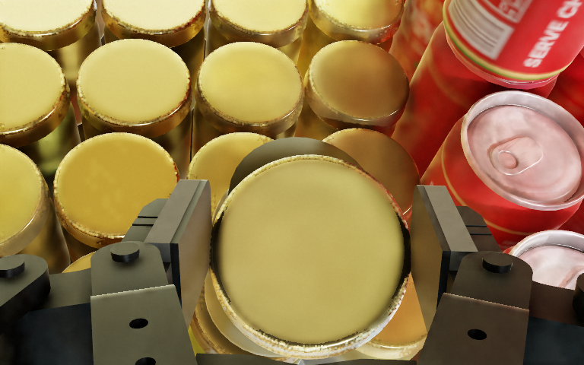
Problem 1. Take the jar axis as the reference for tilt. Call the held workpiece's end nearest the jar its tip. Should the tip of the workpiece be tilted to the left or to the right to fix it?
The tip should be tilted to the left.
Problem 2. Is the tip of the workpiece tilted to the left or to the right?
The tip is tilted to the right.
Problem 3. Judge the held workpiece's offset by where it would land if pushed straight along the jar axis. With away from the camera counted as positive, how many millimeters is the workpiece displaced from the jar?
-20 mm
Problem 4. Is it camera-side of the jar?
Yes.
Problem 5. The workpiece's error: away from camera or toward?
Toward the camera.
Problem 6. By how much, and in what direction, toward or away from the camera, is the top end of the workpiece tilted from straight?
14° toward the camera
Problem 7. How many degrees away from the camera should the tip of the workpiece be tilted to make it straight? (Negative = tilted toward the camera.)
-14°
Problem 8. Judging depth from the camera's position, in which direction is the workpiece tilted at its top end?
Toward the camera's position
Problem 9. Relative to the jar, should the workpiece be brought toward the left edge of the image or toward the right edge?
It should be brought toward the left edge.
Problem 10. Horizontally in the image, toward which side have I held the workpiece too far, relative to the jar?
The right.
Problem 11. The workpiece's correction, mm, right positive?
-7 mm
